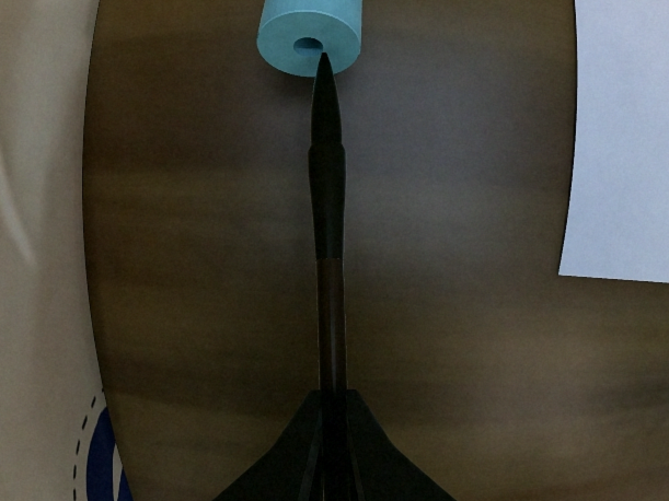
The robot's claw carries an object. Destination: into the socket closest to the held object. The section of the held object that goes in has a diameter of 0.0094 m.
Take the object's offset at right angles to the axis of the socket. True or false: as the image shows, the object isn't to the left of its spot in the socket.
True
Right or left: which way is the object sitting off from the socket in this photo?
right
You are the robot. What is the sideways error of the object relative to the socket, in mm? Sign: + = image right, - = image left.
+6 mm
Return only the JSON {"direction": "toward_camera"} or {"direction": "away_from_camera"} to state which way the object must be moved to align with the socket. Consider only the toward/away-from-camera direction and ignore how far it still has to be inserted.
{"direction": "toward_camera"}
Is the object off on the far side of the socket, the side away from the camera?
Yes
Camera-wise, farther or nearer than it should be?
Farther
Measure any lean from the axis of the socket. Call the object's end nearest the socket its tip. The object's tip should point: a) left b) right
b
